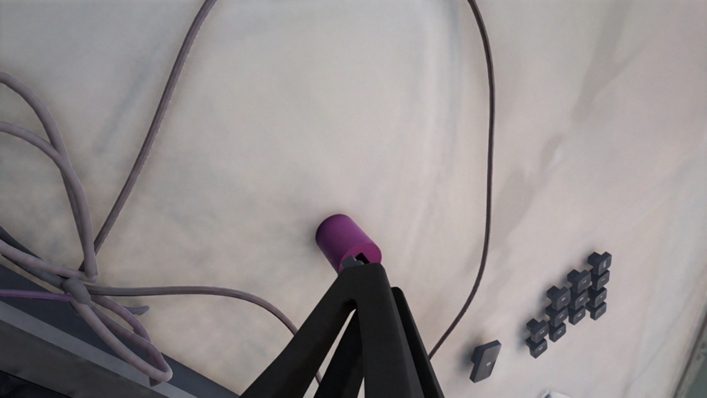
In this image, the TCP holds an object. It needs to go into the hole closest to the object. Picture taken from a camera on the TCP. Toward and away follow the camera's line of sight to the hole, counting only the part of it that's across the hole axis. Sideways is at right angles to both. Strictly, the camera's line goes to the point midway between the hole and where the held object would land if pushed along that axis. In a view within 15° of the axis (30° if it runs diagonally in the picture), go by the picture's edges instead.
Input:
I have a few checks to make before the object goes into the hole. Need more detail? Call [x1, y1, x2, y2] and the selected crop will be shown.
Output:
[270, 210, 380, 320]
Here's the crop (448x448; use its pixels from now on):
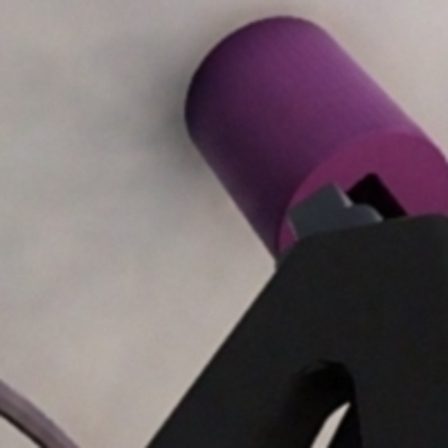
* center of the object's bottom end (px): [330, 221]
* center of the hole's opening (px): [369, 219]
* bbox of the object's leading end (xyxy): [282, 179, 375, 262]
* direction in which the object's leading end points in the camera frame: [-0.31, -0.49, 0.81]
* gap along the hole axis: 6.2 mm
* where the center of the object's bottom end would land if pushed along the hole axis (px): [302, 186]
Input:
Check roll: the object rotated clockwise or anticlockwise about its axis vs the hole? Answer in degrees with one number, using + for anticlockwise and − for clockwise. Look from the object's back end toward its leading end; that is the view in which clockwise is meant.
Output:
1
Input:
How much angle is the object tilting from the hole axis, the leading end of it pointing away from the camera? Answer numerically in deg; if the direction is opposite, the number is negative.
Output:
0
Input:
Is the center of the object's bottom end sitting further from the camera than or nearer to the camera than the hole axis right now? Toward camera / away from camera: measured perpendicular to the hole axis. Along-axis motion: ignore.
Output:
nearer
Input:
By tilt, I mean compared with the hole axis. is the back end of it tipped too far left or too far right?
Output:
left
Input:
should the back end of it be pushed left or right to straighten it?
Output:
right
